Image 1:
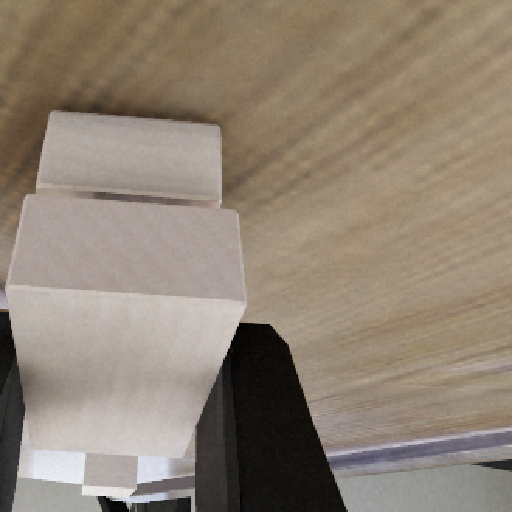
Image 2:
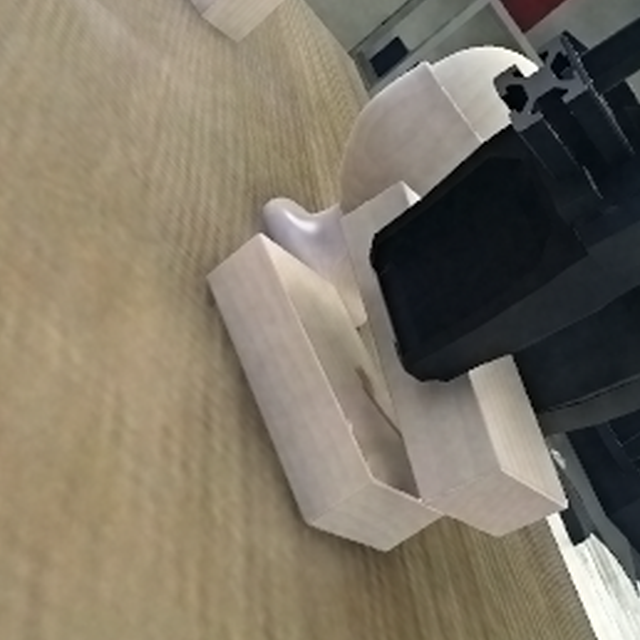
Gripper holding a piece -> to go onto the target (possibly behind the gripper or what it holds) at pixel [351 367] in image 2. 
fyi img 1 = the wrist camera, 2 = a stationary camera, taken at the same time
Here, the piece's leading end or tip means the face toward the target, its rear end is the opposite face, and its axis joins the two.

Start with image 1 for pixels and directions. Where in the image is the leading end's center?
[121, 307]
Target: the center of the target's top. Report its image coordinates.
[123, 271]
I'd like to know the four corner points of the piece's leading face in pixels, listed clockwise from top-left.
[24, 191], [239, 208], [183, 382], [42, 373]
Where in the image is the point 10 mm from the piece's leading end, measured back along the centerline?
[117, 364]
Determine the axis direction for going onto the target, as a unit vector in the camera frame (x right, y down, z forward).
[0.05, -0.82, 0.57]
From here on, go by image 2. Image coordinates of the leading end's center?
[414, 375]
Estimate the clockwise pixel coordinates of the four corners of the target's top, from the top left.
[258, 228], [335, 284], [451, 514], [374, 479]
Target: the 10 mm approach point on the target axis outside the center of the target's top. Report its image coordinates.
[392, 338]
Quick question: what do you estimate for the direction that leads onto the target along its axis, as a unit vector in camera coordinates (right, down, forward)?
[-0.76, 0.56, 0.33]
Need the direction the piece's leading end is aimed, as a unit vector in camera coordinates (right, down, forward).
[-0.79, 0.44, 0.43]
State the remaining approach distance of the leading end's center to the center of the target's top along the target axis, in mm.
10.5 mm
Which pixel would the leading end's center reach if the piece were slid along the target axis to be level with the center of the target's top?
[370, 406]
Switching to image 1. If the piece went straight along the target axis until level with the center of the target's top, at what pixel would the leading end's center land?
[126, 250]
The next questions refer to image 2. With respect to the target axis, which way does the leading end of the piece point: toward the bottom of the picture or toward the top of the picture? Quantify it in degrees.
7° up
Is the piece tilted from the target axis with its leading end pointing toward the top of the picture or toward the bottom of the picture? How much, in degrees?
7° up
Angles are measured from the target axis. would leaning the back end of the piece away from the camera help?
yes
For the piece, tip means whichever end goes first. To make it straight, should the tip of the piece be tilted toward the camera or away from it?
The tip should be tilted 6° toward the camera.
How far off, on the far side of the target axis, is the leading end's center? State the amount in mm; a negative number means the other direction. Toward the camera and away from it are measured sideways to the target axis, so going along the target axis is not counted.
-5.4
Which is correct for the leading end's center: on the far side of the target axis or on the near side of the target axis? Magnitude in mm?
5.4 mm to the near side
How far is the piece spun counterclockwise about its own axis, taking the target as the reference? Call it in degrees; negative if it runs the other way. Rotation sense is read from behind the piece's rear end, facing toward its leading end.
-1
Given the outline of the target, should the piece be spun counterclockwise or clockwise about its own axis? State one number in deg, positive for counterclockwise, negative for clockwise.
+1
